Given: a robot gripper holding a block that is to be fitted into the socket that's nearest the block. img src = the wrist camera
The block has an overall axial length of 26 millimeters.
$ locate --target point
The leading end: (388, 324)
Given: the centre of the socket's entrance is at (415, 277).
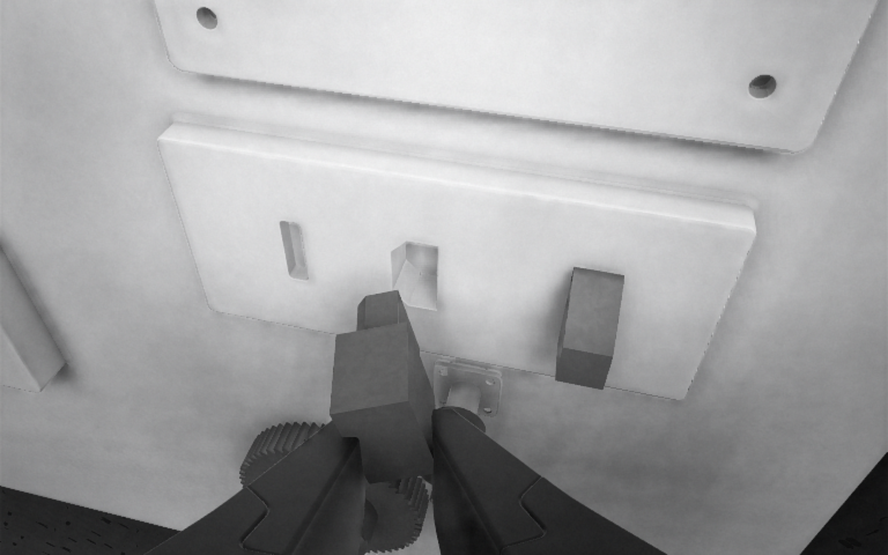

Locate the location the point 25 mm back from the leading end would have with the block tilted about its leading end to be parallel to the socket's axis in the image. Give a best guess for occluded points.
(343, 435)

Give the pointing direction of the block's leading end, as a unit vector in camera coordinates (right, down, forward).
[-0.06, -0.69, 0.72]

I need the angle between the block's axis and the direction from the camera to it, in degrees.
47.4°

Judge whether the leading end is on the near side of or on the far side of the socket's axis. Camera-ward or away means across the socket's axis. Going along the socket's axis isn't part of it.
Near side

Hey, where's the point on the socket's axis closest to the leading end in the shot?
(388, 346)

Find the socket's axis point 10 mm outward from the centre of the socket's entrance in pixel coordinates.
(403, 309)

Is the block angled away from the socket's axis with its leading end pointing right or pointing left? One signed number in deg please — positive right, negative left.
-15.8

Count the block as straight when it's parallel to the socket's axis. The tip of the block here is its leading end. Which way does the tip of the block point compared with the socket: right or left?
Left

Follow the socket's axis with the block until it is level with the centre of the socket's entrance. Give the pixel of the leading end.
(416, 255)

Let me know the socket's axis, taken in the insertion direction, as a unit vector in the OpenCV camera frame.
[0.23, -0.66, 0.71]

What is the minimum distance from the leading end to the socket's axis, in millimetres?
6 mm
